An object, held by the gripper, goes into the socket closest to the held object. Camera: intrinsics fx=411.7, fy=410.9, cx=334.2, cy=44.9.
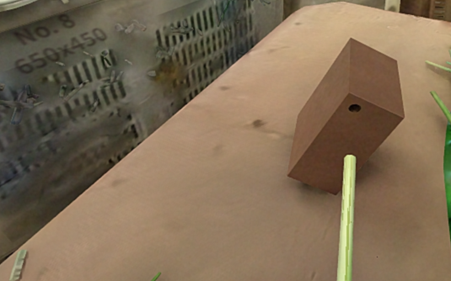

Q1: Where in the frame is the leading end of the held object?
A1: (350, 156)
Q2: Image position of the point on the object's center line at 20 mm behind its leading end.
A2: (348, 196)
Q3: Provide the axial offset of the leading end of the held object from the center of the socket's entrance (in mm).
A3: 22.3
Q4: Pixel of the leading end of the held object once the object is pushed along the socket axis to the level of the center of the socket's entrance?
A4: (351, 119)
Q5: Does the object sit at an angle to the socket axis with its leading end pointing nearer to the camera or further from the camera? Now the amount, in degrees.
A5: 1 degree further
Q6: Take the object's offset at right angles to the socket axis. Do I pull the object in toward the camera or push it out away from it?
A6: Pull it in toward the camera, 7.2 mm.
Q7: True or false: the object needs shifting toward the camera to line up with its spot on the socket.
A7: True
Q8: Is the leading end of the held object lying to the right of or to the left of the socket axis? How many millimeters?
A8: 1.7 mm left
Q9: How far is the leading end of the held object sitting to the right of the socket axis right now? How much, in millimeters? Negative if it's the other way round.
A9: -1.7
